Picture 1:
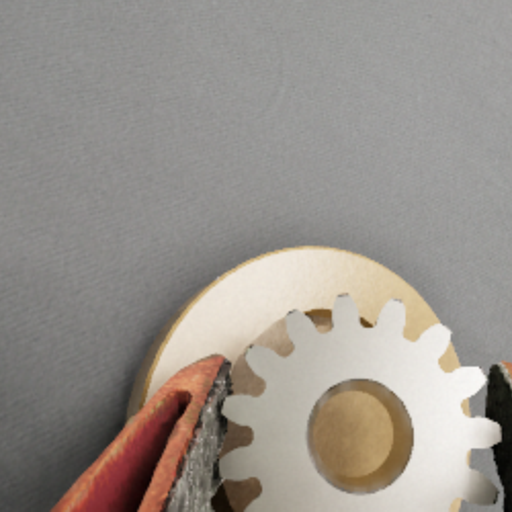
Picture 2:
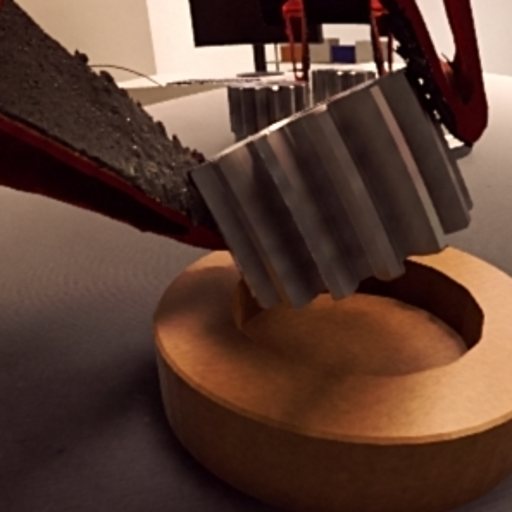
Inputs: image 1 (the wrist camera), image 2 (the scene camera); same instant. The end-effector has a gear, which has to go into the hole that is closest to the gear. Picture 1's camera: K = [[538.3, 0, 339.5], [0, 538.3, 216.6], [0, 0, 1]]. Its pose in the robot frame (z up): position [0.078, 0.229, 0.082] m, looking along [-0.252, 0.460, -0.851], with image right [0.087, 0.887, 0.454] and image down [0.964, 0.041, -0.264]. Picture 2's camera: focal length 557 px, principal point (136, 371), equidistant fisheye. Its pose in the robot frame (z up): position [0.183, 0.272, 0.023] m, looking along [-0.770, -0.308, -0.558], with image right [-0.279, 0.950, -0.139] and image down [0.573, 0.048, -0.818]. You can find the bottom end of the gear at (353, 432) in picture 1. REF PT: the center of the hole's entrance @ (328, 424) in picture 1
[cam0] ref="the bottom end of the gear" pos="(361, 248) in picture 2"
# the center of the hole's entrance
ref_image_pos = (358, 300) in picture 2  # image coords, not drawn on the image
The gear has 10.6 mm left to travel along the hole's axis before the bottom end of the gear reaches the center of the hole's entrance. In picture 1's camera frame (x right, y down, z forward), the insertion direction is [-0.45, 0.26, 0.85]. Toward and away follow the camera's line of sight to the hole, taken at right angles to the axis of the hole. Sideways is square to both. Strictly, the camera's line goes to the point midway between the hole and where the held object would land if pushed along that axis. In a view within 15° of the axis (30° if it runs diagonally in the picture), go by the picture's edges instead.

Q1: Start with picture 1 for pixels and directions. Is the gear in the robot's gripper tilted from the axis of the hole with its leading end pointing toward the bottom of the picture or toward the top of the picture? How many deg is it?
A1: 0 degrees
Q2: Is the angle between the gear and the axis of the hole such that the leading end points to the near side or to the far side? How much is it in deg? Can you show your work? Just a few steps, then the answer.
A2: Leading end at (353, 432)
20 mm back along its center line: (358, 434)
If it were straight, that would be at (413, 442)
The difference has a component of 48.3 px to the near side
At about 5.45 px/mm, that's 48.3 / 5.45 = 8.9 mm
Its rear end leans asin(8.9 / 20) = 26° that way, so its leading end points to the far side
Final answer: 26 degrees to the far side
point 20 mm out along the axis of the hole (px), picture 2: (362, 195)
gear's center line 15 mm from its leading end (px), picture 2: (324, 170)
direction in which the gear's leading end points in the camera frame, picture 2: [0.50, 0.82, 0.28]
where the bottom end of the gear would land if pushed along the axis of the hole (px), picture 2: (358, 302)
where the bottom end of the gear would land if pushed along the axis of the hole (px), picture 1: (329, 428)
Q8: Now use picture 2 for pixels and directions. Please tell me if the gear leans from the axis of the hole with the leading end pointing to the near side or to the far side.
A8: near side
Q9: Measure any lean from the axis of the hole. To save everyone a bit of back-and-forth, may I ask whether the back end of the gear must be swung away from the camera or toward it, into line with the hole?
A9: Toward
